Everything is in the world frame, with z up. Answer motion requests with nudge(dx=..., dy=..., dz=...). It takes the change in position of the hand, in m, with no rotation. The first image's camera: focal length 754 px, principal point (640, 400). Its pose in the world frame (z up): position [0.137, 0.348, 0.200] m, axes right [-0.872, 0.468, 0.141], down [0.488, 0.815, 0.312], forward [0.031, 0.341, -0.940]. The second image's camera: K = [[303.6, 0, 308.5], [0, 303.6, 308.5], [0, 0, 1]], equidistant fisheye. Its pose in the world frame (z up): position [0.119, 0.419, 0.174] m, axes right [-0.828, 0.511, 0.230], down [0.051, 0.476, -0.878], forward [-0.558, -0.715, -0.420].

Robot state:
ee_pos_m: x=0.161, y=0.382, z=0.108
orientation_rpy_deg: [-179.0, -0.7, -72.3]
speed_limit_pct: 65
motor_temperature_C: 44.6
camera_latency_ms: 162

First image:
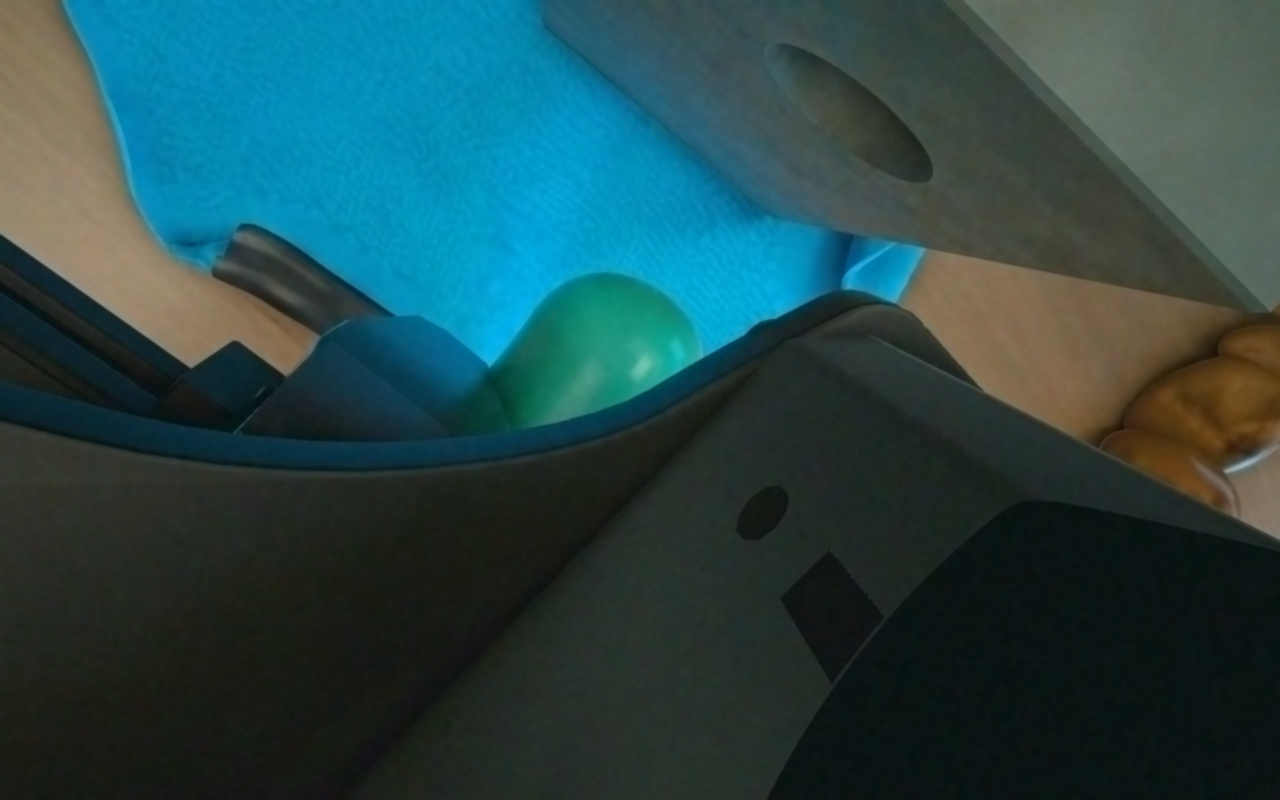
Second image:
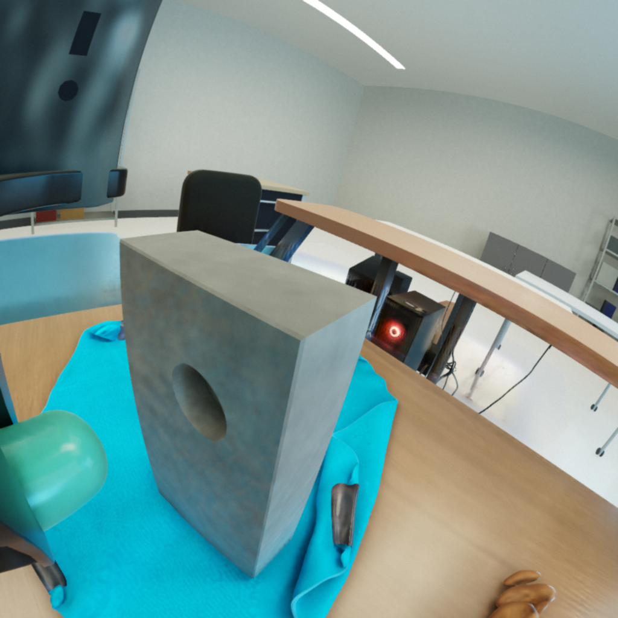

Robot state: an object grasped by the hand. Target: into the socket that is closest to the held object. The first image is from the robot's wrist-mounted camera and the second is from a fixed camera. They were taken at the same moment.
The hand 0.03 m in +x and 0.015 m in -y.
nudge(dx=0.030, dy=-0.015, dz=0.000)

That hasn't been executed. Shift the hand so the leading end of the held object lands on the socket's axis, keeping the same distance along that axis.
nudge(dx=-0.001, dy=0.002, dz=0.001)
